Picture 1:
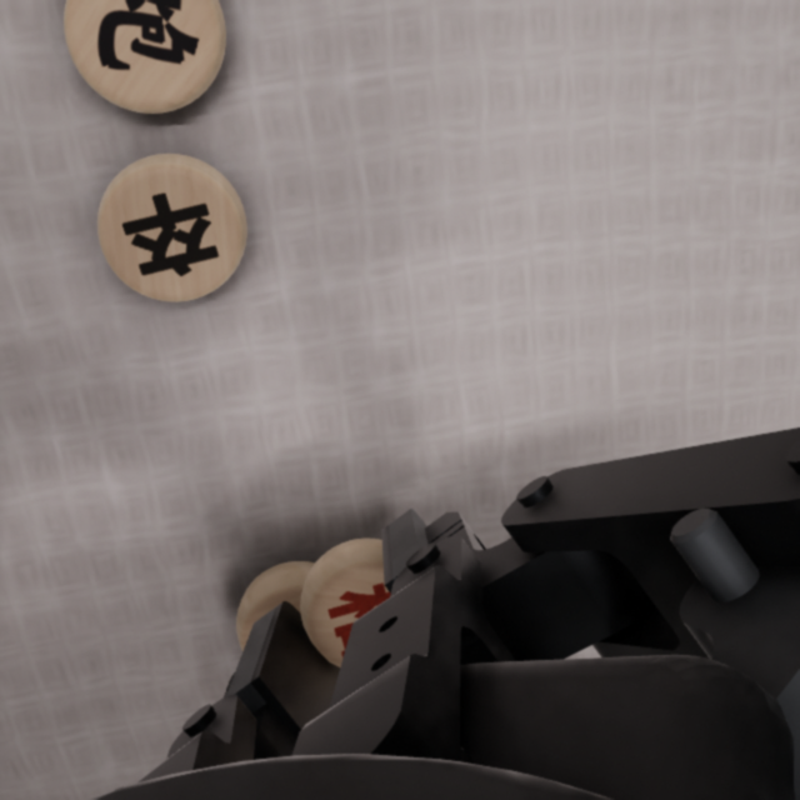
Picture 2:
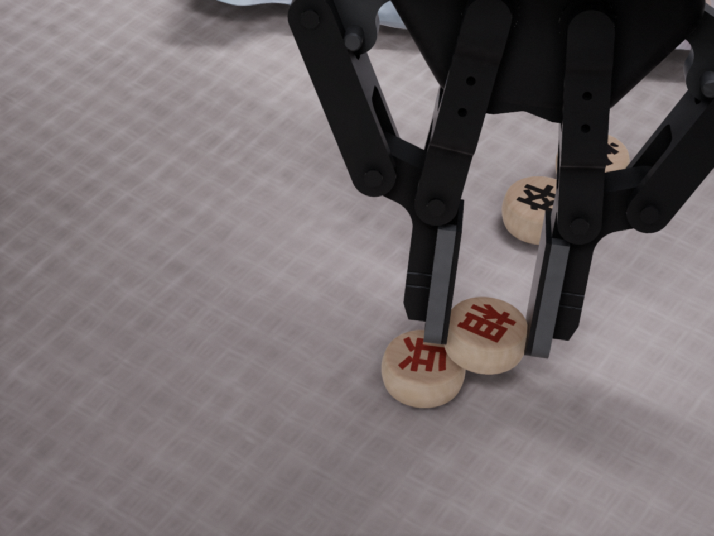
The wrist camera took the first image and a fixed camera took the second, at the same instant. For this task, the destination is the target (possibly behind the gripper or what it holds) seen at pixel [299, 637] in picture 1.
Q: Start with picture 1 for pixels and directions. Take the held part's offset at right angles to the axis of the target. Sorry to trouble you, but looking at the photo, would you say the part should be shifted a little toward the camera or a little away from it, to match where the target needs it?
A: away

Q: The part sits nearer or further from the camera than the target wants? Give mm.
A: Nearer, 10.3 mm.

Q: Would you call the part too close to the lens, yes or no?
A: Yes

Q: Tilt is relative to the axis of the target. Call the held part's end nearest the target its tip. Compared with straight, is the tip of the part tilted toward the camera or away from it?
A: The tip is tilted 4.0° away from the camera.

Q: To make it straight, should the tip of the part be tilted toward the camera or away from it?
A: The tip should be tilted 4.0° toward the camera.

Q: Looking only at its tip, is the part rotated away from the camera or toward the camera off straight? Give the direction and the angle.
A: Away from the camera, 4.0°

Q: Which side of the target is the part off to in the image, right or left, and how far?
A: Right, 13.5 mm
